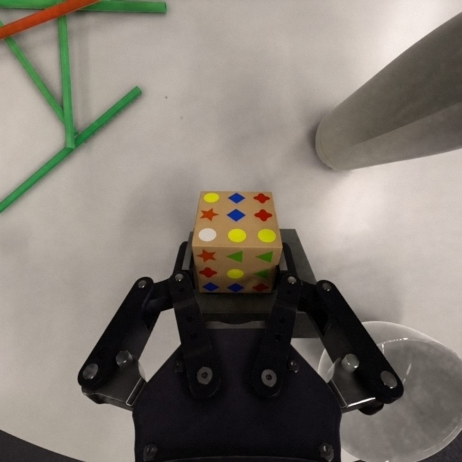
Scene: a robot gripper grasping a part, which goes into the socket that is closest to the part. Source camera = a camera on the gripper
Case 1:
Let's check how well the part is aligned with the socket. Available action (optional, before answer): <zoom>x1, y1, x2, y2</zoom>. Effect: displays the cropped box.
<zoom>140, 180, 300, 340</zoom>
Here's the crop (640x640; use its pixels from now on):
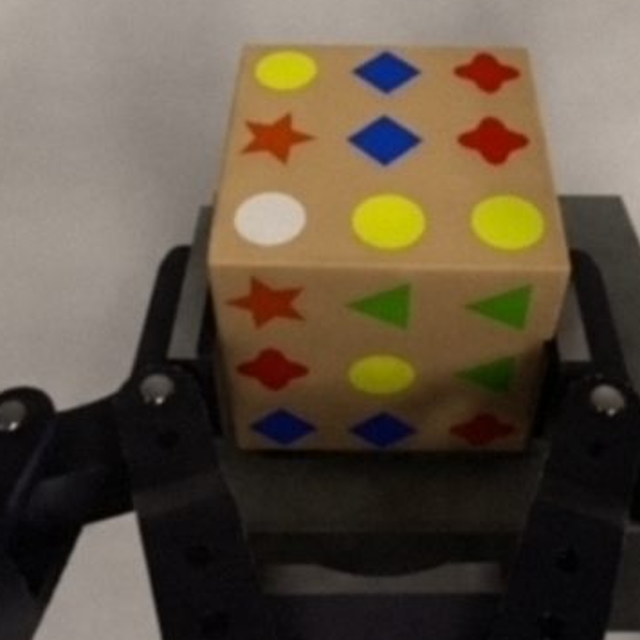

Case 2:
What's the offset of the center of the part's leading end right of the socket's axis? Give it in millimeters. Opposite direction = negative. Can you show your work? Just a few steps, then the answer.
Leading end at (380, 336), socket at (394, 353)
Gap along the axis ≈ 7.7 mm
Pushed straight in, it lands at (379, 362)
Its miss has a component of 13.9 px left
Scale that way ≈ 4.71 px/mm
Offset = 13.9 / 4.71 = 3.0 mm
Answer: -3.0

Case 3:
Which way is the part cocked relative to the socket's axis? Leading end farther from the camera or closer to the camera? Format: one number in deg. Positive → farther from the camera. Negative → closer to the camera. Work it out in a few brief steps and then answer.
Leading end at (380, 336)
50 mm back along its center line: (383, 160)
If it were straight, that would be at (389, 128)
The difference has a component of 28.4 px closer to the camera
At about 3.09 px/mm, that's 28.4 / 3.09 = 9.2 mm
Its back end leans asin(9.2 / 50) = 11° that way, so its leading end points farther from the camera
Answer: 11

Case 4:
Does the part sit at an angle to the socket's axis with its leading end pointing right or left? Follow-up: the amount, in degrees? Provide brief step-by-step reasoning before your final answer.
Leading end at (380, 336)
50 mm back along its center line: (383, 160)
If it were straight, that would be at (389, 128)
The difference has a component of 4.0 px left
At about 5.82 px/mm, that's 4.0 / 5.82 = 0.7 mm
Its back end leans asin(0.7 / 50) = 1° that way, so its leading end points right
Answer: 1° right

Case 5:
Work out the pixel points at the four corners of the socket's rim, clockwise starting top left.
(272, 268), (505, 270), (545, 459), (253, 458)
